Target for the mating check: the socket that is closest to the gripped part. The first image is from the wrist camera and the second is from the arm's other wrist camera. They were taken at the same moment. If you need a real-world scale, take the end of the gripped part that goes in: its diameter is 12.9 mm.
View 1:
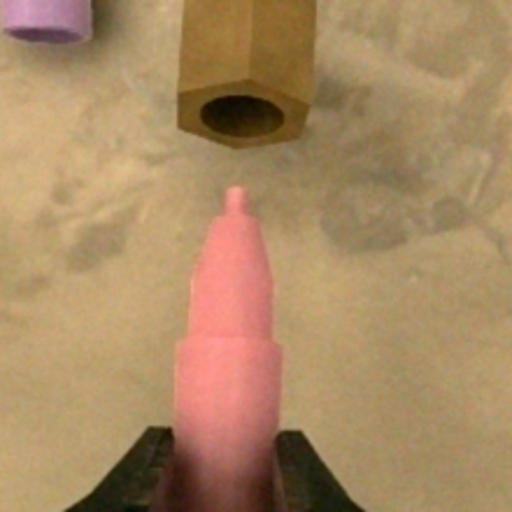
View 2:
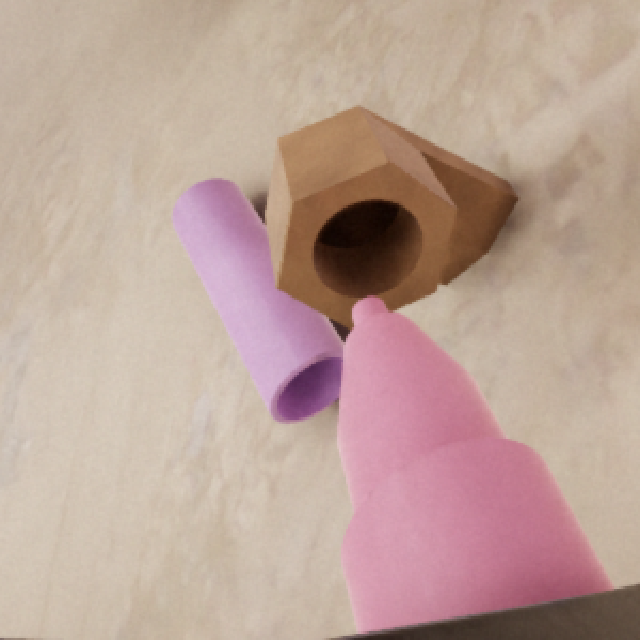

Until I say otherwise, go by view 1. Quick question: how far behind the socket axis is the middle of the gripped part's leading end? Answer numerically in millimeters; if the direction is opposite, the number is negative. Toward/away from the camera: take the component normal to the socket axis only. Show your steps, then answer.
View 1: leading end at x=237, y=186, socket at x=242, y=117
View 2: leading end at x=366, y=305, socket at x=368, y=249
Let g be the gap along the axis, d the offset away from view 1's camera, and s the offset to the right in view 1
s ≈ -0.1 mm
In view 1 it looks 12.5 mm out along the axis: 0.89 g + 0.46 d = 12.5
In view 2 it looks -2.8 mm across the axis (right is positive): 0.56 d + 0.83 s = -2.8
Solving: g = 16.6 mm, d = -4.9 mm
=> -4.9
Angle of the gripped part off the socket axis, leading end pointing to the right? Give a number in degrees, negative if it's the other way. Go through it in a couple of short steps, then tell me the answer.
Leading end at x=237, y=186
50 mm back along its center line: x=225, y=448
If it were straight, that would be at x=223, y=447
The difference has a component of 2.7 px to the right
At about 5.47 px/mm, that's 2.7 / 5.47 = 0.5 mm
Its back end leans asin(0.5 / 50) = 1° that way, so its leading end points to the left
=> -1
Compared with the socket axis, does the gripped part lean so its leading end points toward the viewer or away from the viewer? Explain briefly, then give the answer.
If it were straight, the gripped part would be seen about 67° from end-on
It's seen about 69° from end-on
Its back end leans 69 - 67 = 2° away from the viewer, so its leading end points toward the viewer
=> toward
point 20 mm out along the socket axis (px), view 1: x=236, y=212
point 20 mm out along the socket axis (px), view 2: x=402, y=336
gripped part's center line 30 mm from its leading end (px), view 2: x=448, y=515
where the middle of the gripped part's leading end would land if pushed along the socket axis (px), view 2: x=343, y=236
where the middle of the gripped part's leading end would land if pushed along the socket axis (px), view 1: x=242, y=105
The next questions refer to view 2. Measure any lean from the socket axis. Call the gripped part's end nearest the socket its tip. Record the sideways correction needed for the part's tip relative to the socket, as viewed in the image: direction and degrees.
Right, 2°
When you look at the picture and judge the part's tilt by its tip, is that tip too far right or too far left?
The tip is too far left.
